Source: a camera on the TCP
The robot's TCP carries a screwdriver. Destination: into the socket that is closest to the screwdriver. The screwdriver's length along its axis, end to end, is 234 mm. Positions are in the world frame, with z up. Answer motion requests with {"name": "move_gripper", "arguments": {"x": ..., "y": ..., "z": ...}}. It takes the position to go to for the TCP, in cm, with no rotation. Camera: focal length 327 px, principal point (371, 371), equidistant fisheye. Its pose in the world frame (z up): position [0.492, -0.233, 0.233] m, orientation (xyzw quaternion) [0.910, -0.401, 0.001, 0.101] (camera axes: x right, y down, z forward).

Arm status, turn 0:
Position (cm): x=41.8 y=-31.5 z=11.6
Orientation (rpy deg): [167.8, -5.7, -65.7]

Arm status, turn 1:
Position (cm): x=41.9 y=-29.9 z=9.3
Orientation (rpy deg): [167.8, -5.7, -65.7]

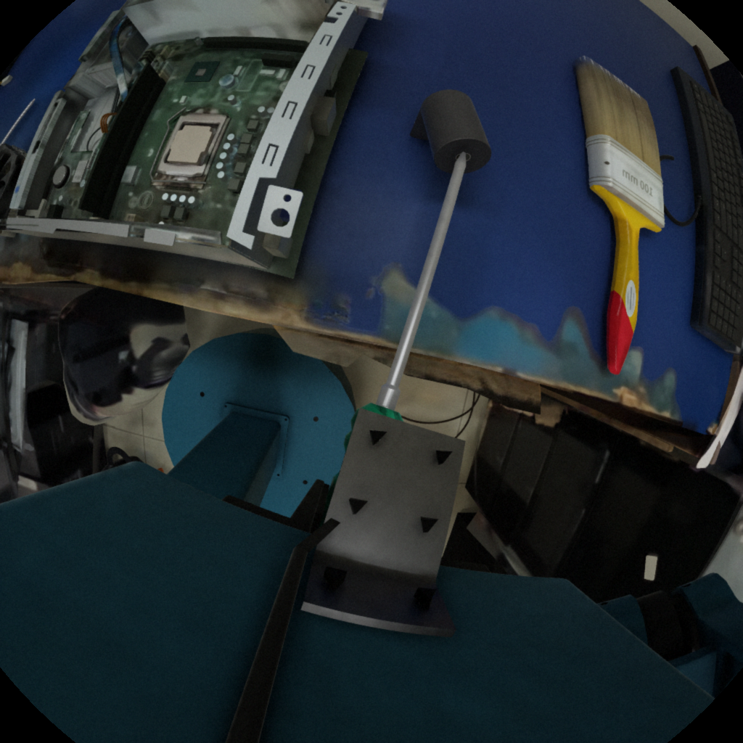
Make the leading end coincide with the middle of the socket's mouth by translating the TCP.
{"name": "move_gripper", "arguments": {"x": 42.1, "y": -30.0, "z": 8.5}}
